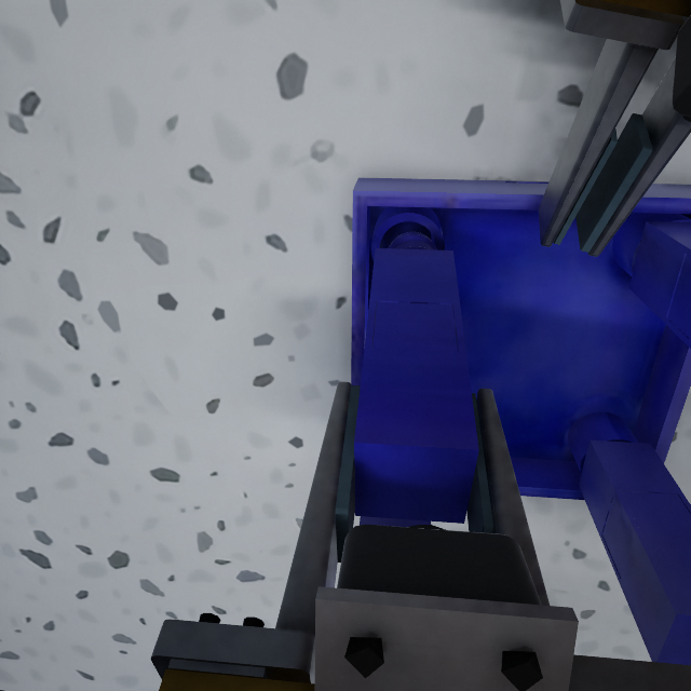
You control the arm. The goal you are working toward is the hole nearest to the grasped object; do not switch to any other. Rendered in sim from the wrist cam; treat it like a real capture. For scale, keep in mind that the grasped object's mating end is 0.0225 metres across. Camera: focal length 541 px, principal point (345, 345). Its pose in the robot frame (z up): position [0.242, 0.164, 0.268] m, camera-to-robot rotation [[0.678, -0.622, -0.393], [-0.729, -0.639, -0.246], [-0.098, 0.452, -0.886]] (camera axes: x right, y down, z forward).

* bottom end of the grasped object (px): (411, 252)
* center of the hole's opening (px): (407, 249)
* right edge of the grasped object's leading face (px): (435, 251)
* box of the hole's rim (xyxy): [379, 221, 436, 276]
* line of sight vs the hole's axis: 17°
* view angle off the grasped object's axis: 28°
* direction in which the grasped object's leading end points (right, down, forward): [0.09, -0.61, 0.79]
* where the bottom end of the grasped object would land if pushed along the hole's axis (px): (411, 249)
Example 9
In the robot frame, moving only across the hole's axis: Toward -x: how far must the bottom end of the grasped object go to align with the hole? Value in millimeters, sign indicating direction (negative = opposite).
+1
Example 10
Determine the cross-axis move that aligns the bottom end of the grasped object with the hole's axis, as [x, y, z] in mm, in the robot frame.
[-1.3, 1.2, 0.0]
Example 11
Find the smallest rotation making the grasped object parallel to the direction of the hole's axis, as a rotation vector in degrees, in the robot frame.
[-7, 8, 0]
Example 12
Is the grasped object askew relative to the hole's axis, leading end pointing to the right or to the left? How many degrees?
1° right
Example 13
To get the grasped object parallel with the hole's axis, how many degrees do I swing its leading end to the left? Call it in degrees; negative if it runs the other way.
+1
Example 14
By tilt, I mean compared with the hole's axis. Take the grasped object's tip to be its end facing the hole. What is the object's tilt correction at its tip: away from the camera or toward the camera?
The tip needs 11° away from the camera.
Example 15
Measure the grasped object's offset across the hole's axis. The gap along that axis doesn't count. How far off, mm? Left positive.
-2 mm
